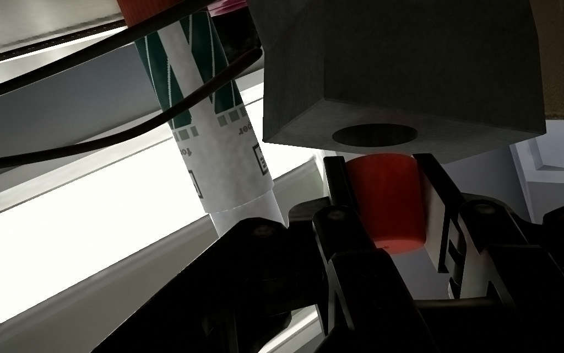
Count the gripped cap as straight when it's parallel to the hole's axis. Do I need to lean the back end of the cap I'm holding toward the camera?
No.
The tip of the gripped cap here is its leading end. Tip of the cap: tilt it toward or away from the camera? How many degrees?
Toward, 8°
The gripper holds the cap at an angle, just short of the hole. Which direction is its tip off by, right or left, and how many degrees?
Left, 5 degrees
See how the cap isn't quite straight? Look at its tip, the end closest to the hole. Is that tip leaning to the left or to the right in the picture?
Left
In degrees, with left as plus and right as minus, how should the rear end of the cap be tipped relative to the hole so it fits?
+5°
